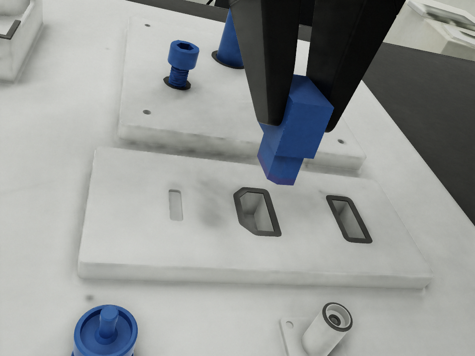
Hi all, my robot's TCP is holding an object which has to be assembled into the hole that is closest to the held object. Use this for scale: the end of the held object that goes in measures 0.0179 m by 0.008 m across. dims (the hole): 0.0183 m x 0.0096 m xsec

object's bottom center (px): (273, 168)
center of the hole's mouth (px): (255, 210)
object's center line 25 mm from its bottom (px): (298, 95)
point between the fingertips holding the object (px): (296, 127)
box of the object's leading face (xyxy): [257, 152, 293, 186]
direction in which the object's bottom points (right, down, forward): [-0.23, 0.81, 0.54]
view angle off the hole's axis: 49°
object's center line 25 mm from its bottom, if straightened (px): (302, 100)
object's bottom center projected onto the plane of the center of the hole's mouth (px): (254, 210)
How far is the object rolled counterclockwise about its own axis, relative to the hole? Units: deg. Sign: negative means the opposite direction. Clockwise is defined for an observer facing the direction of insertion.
0
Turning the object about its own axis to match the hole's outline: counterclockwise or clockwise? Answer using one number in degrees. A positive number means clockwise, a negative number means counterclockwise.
0
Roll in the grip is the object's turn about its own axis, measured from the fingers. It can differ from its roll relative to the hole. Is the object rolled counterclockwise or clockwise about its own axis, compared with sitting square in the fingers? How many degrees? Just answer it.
0°
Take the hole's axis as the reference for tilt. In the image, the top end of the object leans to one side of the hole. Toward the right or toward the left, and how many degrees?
Toward the left, 4°
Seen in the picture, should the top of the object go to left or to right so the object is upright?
right
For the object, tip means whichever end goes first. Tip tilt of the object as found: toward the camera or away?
As found, the tip is tilted 4° toward the camera.
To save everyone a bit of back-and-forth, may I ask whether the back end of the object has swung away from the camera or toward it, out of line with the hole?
Away
